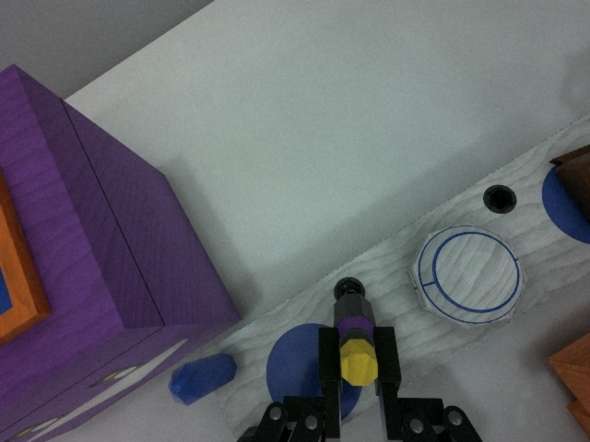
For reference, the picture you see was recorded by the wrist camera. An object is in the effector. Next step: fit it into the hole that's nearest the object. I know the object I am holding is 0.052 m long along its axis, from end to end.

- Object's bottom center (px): x=351, y=296
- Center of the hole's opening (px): x=349, y=292
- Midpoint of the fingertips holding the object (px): x=354, y=329
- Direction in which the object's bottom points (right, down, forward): [0.12, -0.18, 0.98]
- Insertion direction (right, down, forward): [0.15, 0.25, 0.96]
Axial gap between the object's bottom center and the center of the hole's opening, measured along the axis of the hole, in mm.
Hard to tell when looking along the axis: probably 0 to 12 mm. A side view would settle it.
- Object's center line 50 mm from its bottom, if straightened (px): x=351, y=289
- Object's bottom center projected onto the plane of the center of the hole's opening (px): x=351, y=297
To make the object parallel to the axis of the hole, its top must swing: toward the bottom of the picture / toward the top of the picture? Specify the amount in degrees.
Up, 25°
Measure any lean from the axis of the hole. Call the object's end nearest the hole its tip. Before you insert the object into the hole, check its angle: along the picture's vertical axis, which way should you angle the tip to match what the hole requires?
Down
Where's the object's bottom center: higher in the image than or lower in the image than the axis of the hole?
Lower
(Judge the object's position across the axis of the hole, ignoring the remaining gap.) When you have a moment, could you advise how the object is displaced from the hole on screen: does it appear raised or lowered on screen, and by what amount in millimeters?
Lowered, 2.2 mm
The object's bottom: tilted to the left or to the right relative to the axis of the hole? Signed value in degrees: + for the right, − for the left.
-1
